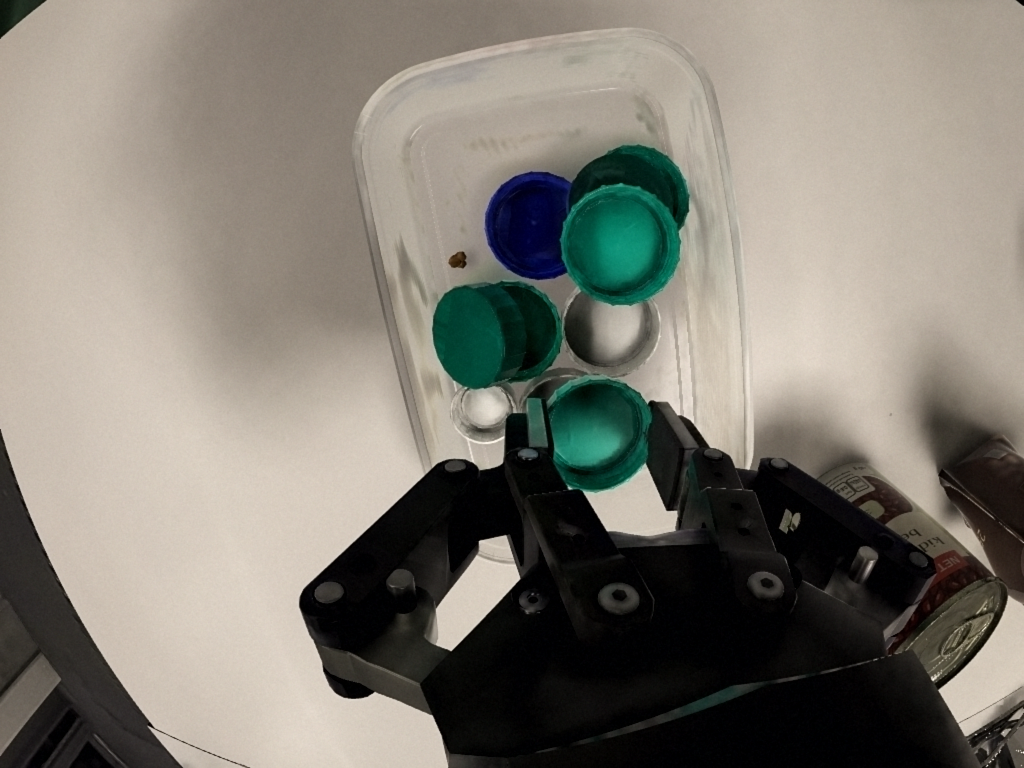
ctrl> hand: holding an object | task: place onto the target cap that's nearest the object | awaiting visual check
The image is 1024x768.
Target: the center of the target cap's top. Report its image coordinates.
(565, 420)
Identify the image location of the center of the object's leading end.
(592, 427)
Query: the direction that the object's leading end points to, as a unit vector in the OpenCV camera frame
[0.00, -0.23, 0.97]
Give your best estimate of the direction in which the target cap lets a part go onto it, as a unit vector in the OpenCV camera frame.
[0.05, -0.30, 0.95]
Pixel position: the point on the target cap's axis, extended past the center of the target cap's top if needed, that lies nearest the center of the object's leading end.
(568, 441)
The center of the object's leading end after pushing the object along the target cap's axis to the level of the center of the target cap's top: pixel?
(587, 407)
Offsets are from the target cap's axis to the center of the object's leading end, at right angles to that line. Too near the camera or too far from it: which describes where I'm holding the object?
Too near the camera.
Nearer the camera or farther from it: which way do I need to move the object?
Farther from it.
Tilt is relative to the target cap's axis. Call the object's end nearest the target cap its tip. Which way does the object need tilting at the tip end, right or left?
Right
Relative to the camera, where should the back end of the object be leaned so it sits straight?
Away from the camera
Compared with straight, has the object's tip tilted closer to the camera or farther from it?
Farther from the camera.
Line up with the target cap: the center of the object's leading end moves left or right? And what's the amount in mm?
left, 9.8 mm
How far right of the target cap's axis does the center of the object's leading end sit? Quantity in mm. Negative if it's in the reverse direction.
9.8
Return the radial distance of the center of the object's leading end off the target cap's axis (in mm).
10.5 mm
